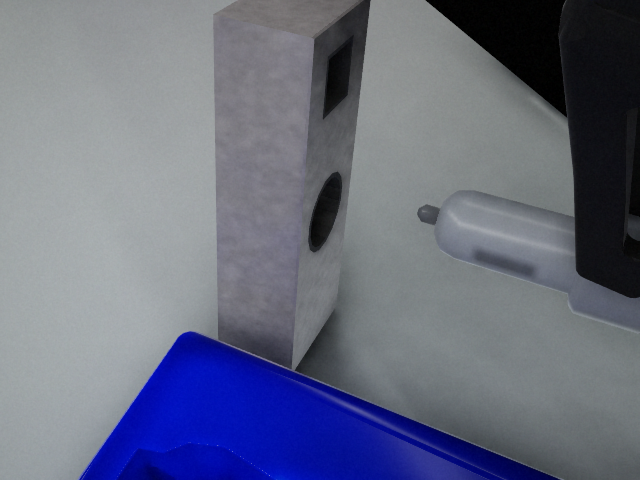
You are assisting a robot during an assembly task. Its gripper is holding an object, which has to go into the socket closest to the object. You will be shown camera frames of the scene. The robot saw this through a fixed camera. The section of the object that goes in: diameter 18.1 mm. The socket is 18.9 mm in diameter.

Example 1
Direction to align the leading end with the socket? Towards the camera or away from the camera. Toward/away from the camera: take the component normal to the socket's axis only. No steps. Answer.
towards

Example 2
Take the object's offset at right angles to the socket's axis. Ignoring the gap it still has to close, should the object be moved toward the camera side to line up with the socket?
Yes

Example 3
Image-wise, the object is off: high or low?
High

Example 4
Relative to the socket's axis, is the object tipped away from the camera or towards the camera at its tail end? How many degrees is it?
away, 0.1 degrees

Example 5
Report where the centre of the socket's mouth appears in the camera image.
[325, 212]

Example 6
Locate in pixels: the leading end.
[418, 211]

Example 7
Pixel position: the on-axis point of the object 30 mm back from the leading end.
[532, 244]

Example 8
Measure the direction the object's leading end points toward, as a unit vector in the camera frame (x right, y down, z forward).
[-0.92, -0.29, 0.28]

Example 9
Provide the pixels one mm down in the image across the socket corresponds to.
3.8

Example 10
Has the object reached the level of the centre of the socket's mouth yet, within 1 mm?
no

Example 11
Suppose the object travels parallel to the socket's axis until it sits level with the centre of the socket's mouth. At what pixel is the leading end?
[340, 188]

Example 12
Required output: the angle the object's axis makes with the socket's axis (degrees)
0.4 degrees
